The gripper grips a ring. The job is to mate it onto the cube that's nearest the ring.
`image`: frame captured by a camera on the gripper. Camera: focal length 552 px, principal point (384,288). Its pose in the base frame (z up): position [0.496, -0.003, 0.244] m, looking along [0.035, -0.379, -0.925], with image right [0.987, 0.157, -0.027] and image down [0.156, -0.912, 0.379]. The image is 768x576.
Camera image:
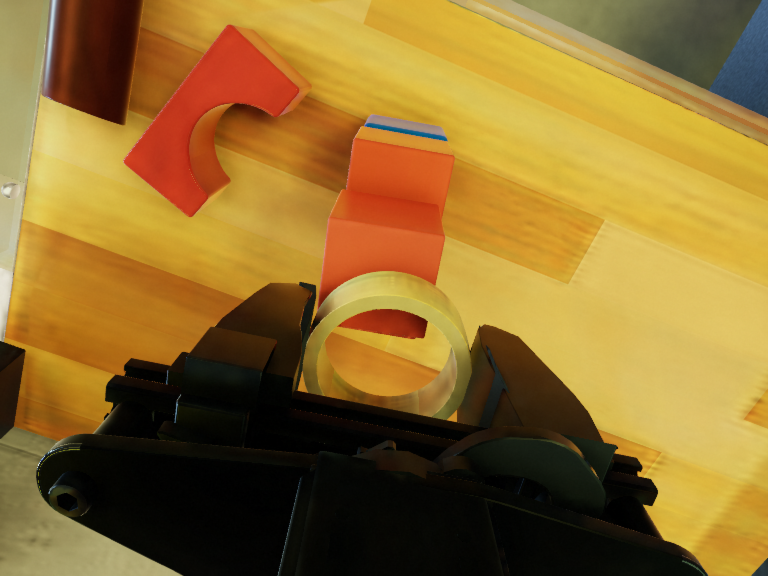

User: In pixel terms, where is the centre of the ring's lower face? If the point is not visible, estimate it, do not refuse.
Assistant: (387,342)
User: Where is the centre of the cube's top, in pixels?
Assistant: (378,281)
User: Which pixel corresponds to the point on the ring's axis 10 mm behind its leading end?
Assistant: (387,361)
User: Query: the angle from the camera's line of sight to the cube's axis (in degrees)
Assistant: 21.8
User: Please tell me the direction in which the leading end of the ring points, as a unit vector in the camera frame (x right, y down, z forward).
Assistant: [0.03, -0.39, 0.92]
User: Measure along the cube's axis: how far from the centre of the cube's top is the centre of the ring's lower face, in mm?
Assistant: 0.7 mm
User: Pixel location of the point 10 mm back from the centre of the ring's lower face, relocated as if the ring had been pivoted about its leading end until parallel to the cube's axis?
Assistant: (387,361)
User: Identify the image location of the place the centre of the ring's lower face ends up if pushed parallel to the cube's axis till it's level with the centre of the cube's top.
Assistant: (387,341)
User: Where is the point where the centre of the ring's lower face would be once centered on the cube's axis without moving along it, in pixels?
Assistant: (378,282)
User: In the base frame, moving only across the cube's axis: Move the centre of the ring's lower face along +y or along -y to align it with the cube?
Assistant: +y
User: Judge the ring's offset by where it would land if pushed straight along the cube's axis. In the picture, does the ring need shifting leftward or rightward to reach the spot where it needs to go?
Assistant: It needs shifting leftward.
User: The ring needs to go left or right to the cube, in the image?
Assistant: Left
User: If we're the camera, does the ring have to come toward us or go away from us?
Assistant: toward us
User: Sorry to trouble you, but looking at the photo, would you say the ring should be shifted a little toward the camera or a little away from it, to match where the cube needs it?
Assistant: toward
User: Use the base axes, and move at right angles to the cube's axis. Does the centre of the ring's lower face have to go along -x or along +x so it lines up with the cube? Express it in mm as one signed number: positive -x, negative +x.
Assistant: 5.1
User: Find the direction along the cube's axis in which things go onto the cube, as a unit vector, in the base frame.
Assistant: [0.00, 0.00, -1.00]
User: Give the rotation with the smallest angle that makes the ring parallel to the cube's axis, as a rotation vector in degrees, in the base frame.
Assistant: [-1, 0, 0]
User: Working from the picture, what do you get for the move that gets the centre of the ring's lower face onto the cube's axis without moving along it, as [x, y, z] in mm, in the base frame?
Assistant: [-5.1, 16.4, 0.0]
